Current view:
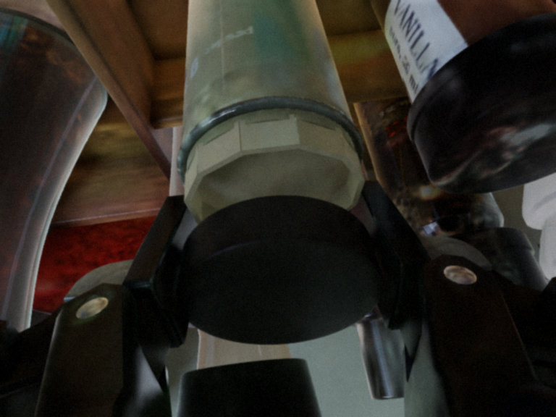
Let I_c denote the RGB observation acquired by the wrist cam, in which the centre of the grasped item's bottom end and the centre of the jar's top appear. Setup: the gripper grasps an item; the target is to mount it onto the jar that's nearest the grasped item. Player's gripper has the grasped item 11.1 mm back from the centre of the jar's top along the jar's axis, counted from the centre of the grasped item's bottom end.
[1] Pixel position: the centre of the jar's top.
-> (276, 203)
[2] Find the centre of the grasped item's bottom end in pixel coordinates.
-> (277, 263)
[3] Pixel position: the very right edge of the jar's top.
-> (363, 192)
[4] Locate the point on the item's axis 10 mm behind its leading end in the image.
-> (280, 296)
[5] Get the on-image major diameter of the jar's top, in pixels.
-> 178 px
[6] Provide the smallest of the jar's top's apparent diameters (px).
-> 92 px
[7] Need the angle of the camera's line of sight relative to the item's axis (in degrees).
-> 55°
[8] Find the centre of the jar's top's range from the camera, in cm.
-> 8.0 cm
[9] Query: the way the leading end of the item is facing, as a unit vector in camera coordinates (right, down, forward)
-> [-0.06, -0.71, 0.70]
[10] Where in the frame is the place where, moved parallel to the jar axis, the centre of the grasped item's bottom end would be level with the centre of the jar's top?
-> (273, 226)
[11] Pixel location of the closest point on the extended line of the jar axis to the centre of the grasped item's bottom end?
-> (281, 243)
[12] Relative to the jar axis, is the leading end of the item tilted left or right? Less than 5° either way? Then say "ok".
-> ok
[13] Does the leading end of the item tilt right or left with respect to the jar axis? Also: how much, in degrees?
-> right, 2°
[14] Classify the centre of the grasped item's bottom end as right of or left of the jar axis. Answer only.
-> left
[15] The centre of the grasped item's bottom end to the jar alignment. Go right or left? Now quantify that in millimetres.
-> right, 1.4 mm
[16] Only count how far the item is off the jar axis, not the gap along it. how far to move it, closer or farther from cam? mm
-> closer, 12.8 mm
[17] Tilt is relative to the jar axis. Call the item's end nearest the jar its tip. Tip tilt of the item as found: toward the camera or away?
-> As found, the tip is tilted 15° away from the camera.
